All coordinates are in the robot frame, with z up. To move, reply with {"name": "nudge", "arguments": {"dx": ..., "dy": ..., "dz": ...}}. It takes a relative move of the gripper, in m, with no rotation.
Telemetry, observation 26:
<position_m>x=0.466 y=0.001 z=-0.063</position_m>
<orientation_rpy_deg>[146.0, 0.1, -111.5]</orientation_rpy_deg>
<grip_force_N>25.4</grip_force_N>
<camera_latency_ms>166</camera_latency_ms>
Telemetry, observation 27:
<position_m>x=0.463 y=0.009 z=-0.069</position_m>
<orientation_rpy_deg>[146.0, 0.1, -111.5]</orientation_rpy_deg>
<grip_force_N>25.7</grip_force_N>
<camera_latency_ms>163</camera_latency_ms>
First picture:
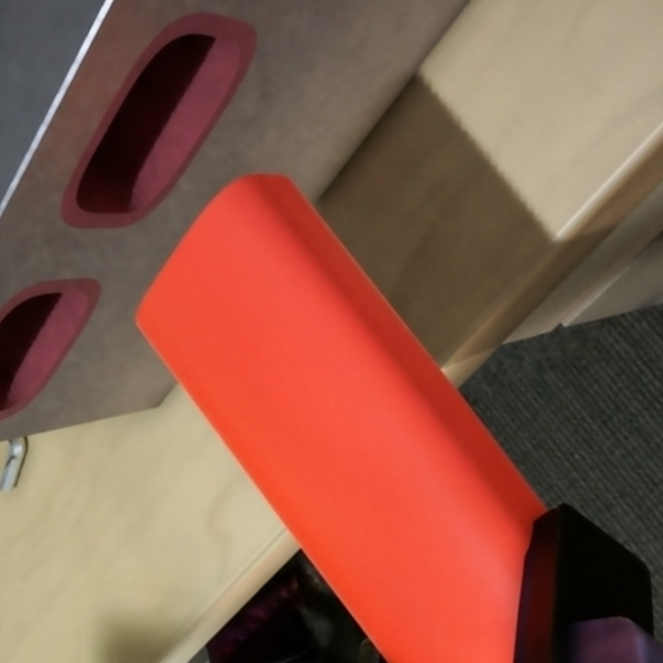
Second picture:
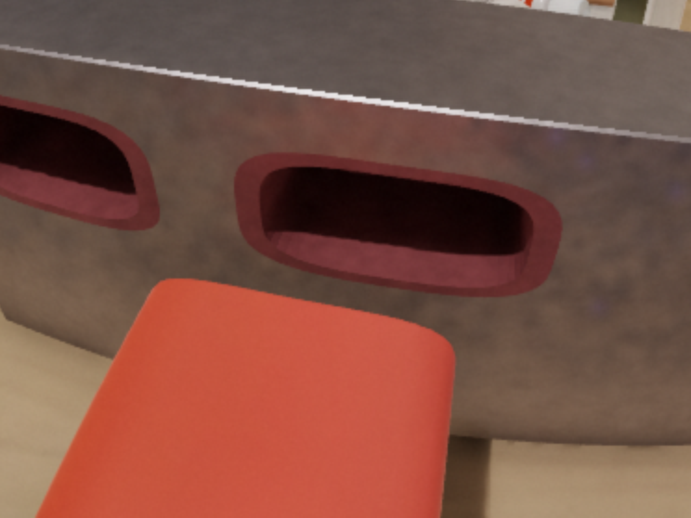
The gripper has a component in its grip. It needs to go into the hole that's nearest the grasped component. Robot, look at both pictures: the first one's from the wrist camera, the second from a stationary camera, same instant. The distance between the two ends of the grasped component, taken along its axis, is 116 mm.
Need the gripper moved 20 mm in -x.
{"name": "nudge", "arguments": {"dx": -0.020, "dy": 0.000, "dz": 0.000}}
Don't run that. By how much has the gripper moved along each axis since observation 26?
x=-0.003 y=0.008 z=-0.006
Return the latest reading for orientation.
[146.0, 0.1, -111.5]
